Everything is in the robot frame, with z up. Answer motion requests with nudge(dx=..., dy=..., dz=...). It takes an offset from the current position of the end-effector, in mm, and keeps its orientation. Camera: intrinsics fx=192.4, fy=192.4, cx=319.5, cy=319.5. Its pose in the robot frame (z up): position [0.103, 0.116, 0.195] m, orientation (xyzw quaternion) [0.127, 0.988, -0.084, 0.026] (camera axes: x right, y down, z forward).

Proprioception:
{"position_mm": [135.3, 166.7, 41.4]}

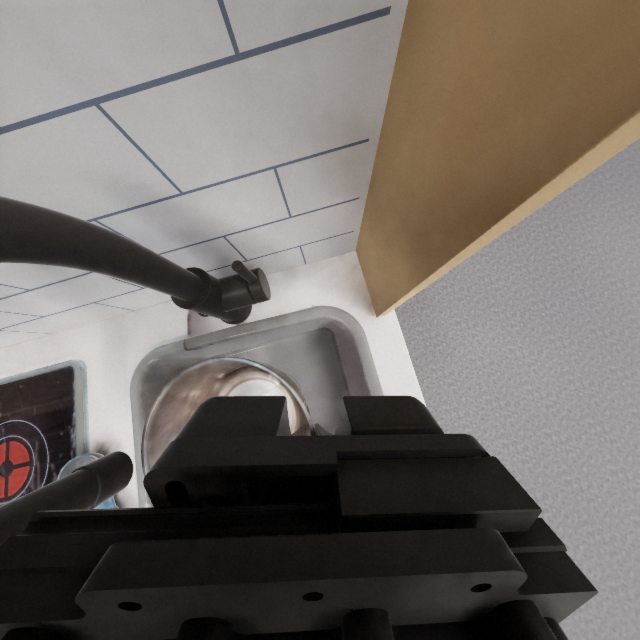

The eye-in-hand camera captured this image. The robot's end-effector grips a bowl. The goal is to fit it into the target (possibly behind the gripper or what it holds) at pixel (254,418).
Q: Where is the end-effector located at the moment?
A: [135.3, 166.7, 41.4]
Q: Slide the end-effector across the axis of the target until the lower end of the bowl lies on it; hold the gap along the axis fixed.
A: nudge(dx=6.8, dy=2.7, dz=0.0)
